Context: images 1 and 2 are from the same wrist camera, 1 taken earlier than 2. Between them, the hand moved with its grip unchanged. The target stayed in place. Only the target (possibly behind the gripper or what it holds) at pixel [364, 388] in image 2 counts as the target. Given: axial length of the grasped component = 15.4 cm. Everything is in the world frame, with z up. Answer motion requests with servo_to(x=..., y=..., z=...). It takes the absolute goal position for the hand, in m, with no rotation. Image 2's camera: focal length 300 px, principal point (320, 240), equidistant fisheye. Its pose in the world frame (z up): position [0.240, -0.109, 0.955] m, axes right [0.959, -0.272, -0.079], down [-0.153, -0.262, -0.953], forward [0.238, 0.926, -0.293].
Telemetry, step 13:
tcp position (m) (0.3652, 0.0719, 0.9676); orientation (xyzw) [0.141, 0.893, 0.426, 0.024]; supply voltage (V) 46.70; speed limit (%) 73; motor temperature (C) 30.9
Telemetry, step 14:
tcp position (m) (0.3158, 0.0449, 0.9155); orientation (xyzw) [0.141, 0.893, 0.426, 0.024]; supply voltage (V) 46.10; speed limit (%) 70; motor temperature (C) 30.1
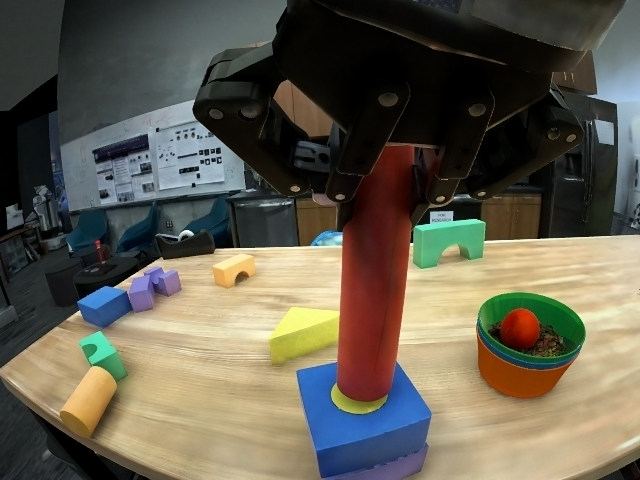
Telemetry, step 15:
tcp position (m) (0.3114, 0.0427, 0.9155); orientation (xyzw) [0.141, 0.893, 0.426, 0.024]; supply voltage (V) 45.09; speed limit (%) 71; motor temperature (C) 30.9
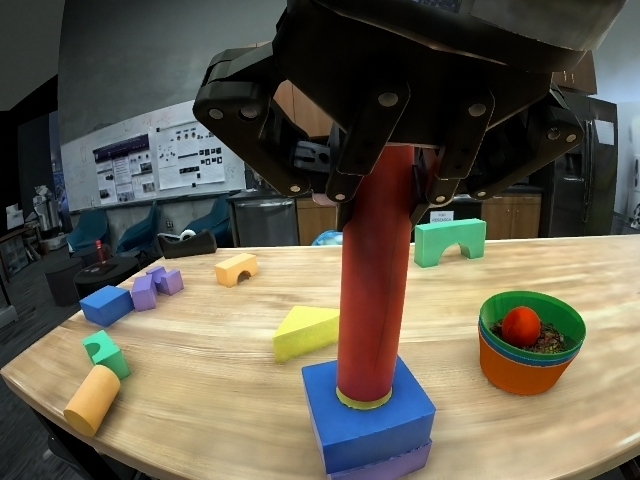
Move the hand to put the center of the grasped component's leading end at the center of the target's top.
servo_to(x=0.3117, y=0.0428, z=0.9100)

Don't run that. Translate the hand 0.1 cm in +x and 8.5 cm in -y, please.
servo_to(x=0.3124, y=-0.0423, z=0.9155)

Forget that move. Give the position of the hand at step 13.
(0.3652, 0.0719, 0.9676)
